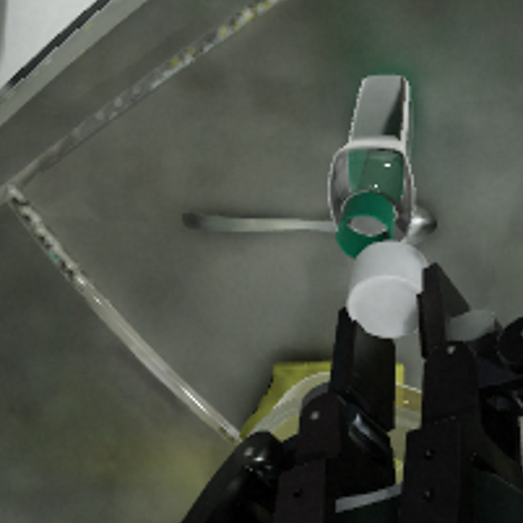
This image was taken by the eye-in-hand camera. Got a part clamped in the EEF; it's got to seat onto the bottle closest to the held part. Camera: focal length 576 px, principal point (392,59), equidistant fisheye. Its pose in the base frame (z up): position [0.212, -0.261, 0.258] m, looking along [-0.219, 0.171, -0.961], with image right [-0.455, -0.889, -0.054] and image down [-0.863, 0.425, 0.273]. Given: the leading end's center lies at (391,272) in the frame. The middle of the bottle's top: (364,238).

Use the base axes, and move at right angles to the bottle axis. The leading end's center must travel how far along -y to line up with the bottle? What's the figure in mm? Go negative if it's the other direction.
-12.9
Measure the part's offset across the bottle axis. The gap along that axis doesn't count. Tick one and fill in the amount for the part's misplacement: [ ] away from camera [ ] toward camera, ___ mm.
Toward camera, 8.0 mm
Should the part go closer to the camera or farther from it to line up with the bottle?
Farther
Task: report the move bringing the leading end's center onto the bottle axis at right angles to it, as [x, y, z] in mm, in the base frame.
[-0.9, 12.9, 0.0]
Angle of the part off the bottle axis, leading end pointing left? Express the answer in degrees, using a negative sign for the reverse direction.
0
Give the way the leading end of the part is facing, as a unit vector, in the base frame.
[-0.01, 0.01, -1.00]
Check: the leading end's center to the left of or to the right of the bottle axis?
right
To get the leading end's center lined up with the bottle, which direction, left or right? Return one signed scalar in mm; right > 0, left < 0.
-10.2
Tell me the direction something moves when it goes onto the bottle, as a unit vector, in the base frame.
[0.00, 0.00, -1.00]
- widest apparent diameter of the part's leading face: 77 px
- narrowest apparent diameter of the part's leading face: 60 px
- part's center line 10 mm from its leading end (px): (389,291)
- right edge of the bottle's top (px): (393,241)
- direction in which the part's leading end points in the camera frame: [0.05, -0.25, 0.97]
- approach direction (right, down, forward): [0.05, -0.27, 0.96]
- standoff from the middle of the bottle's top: 28.6 mm
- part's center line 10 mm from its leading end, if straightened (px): (389,292)
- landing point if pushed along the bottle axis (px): (395,223)
